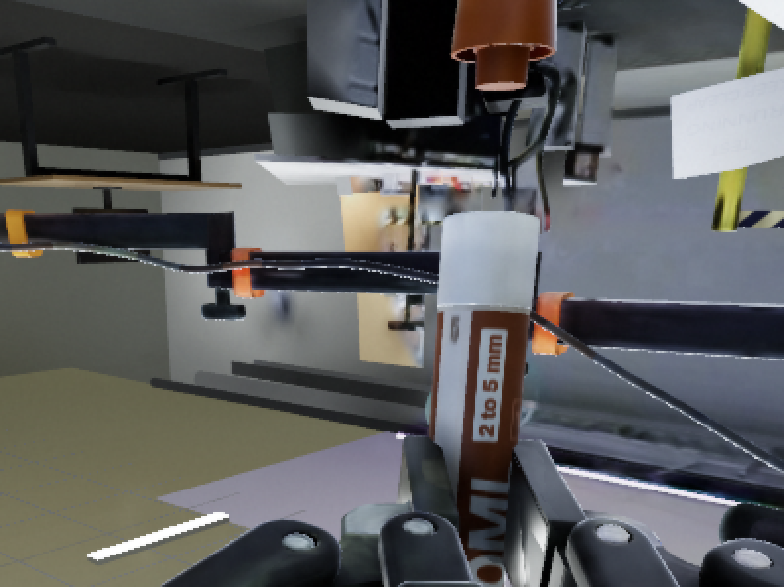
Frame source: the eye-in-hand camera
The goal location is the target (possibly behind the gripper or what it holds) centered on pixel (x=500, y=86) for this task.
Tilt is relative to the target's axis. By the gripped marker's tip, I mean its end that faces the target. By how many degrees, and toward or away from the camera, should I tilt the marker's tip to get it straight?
10 degrees, toward the camera.

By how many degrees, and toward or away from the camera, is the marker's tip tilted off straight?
10 degrees, away from the camera.
